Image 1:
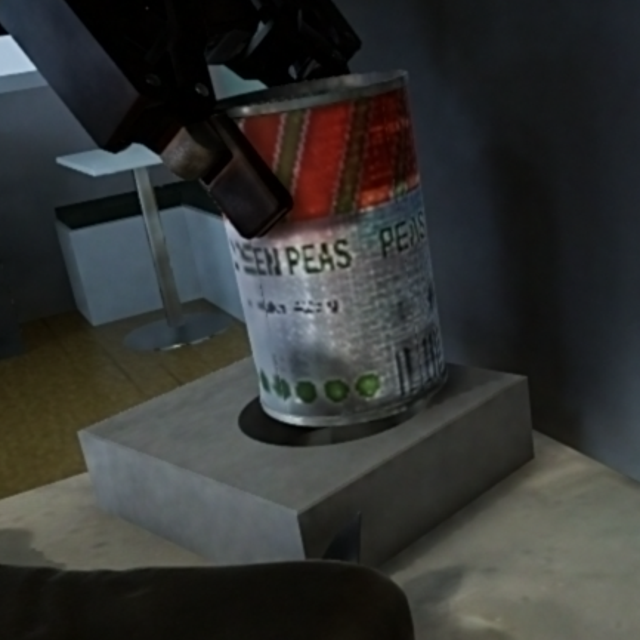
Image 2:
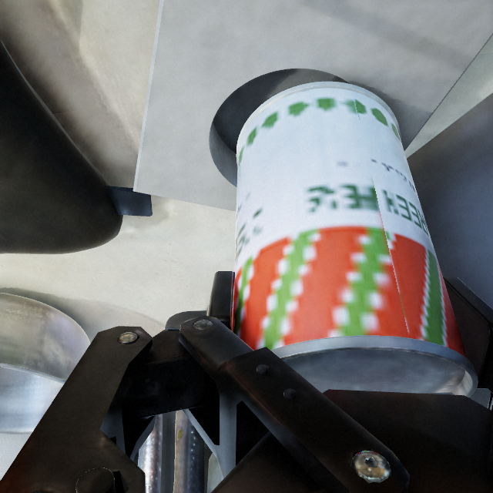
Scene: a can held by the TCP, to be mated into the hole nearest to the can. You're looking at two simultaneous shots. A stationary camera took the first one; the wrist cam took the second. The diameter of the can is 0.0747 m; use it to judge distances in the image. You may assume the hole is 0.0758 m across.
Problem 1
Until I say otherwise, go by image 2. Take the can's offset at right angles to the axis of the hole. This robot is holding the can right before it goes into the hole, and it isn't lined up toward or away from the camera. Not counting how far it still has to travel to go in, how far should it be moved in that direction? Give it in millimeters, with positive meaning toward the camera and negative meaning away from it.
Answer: +5 mm

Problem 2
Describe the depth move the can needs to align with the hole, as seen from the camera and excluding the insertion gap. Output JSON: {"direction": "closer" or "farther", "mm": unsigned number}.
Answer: {"direction": "closer", "mm": 5}

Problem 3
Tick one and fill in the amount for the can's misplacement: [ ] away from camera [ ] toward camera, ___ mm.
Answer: Away from camera, 5 mm

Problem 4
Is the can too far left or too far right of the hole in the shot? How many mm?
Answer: Right, 11 mm

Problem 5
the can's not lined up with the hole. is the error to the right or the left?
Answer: to the right
